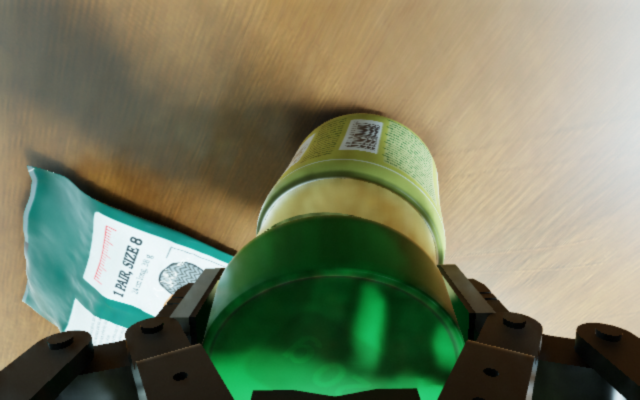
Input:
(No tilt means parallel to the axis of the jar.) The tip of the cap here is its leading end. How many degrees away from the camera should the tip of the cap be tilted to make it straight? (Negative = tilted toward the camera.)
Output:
-6°
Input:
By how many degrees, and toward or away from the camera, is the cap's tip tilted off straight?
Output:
6 degrees, away from the camera.
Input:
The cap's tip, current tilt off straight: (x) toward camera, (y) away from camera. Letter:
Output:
y
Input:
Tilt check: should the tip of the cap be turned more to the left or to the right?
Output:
right
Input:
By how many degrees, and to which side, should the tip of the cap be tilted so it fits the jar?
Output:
10° to the right
